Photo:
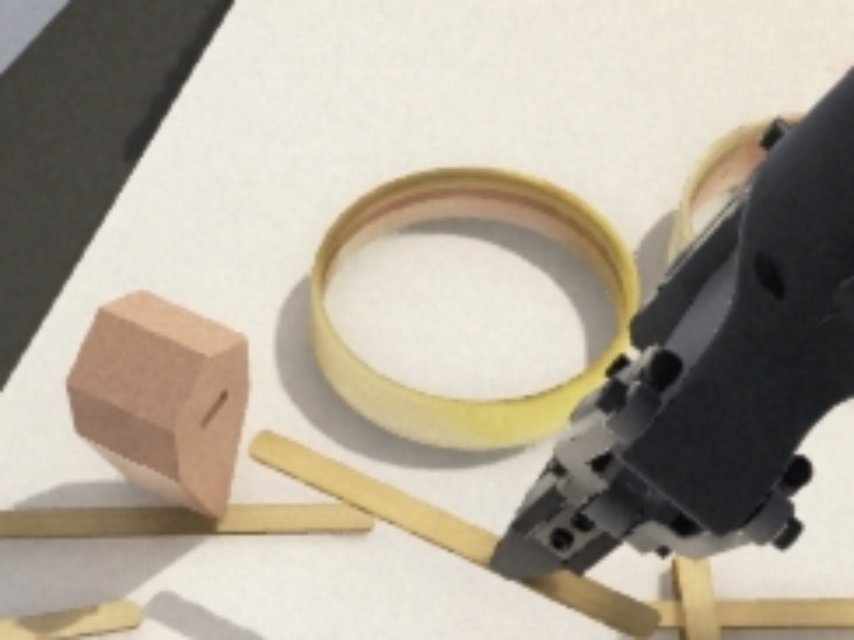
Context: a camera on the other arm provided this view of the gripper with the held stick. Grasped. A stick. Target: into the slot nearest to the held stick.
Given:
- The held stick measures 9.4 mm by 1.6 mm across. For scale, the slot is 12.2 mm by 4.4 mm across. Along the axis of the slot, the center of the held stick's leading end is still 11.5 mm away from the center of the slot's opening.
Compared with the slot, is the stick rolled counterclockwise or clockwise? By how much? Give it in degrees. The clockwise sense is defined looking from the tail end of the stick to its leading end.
Unclear from this view: somewhere between 21° clockwise and 23° counterclockwise. A closer look or another angle would help.
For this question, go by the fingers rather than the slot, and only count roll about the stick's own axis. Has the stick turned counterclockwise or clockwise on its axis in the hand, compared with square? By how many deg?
Hard to tell from this view: probably between 11° clockwise and 33° counterclockwise. A closer look or another angle would help.
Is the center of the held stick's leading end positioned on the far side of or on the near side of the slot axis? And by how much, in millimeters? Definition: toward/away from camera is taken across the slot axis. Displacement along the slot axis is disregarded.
Can't tell exactly from this view: somewhere between 1.0 mm to the near side and 9.0 mm to the far side. I'd look again from closer, or from another side.
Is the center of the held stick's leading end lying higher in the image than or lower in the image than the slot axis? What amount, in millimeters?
lower, 2.9 mm
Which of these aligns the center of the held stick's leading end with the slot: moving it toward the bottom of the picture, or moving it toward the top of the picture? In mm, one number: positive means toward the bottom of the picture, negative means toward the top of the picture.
-2.9
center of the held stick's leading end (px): [253, 441]
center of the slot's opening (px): [213, 410]
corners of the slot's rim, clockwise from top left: [225, 388], [226, 399], [201, 432], [200, 421]
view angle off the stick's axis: 70°
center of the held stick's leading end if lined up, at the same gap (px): [252, 427]
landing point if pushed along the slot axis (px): [214, 423]
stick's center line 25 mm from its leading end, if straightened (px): [337, 480]
